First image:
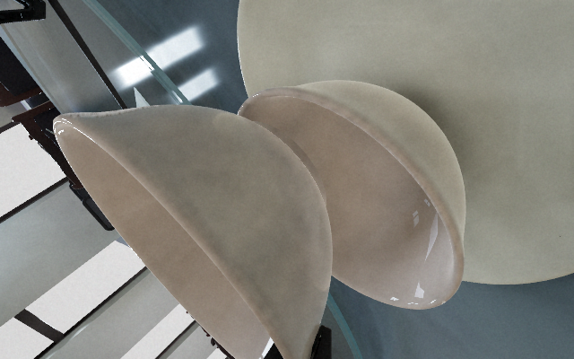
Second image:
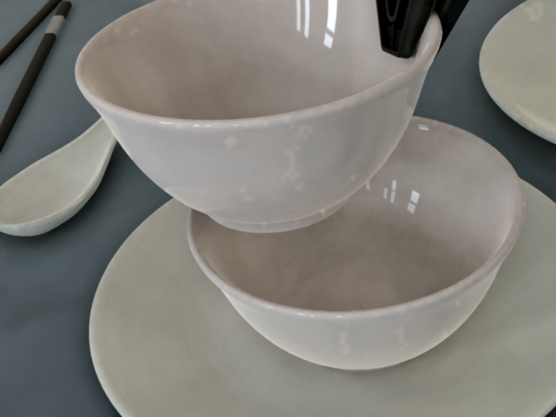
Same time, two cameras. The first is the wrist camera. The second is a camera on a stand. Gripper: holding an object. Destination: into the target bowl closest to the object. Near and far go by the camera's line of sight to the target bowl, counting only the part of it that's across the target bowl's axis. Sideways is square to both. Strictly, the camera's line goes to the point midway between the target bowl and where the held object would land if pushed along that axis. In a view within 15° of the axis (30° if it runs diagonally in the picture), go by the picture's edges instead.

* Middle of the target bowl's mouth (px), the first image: (325, 210)
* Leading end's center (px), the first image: (277, 174)
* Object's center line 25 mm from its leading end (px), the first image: (233, 212)
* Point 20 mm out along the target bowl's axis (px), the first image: (293, 242)
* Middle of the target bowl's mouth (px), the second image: (352, 201)
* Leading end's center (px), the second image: (276, 191)
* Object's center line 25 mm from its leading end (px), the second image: (268, 124)
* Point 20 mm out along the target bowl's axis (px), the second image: (347, 151)
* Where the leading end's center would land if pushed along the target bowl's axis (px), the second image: (279, 204)
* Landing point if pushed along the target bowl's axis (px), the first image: (285, 167)
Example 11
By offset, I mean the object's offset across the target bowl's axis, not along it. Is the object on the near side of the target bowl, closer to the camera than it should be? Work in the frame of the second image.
No
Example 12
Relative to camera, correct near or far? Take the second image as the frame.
Near
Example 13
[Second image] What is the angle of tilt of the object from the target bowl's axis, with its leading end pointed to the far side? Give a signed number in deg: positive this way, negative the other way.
-5
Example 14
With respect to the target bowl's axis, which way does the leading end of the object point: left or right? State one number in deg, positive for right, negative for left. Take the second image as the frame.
-1
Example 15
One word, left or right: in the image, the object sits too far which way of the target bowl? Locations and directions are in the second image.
left
